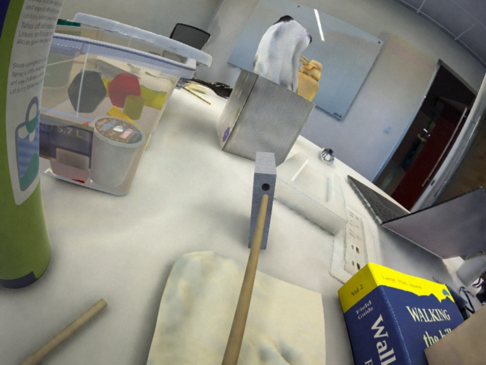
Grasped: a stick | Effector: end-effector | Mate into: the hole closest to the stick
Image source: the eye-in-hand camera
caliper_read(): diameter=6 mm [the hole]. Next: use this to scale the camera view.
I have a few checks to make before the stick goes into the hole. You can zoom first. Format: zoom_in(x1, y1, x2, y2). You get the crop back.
zoom_in(220, 140, 320, 240)
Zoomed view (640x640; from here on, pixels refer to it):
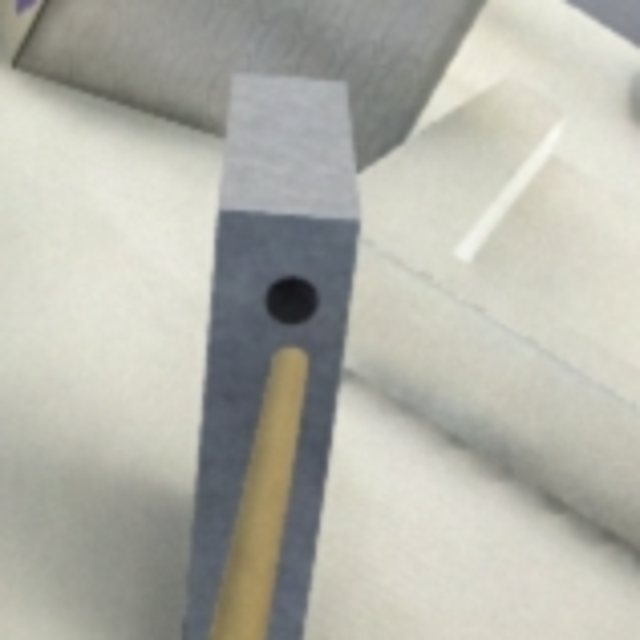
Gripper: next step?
Tilt the stick's back end 6 degrees right and 5 degrees closer to the camera, pivoting on its leading end. Shift the stick 2 mm closer to the camera. Then push it straight in.
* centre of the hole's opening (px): x=291, y=301
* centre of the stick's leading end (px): x=290, y=360
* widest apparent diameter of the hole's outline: 54 px
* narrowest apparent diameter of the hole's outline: 48 px
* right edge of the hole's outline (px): x=318, y=301
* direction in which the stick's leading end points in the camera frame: [0.19, -0.51, 0.84]
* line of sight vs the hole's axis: 27 degrees
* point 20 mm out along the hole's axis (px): x=291, y=394
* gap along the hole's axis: 10 mm
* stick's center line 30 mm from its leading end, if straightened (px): x=289, y=531
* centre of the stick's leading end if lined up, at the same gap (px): x=291, y=346
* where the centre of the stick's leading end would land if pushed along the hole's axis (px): x=291, y=314
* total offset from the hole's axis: 2 mm
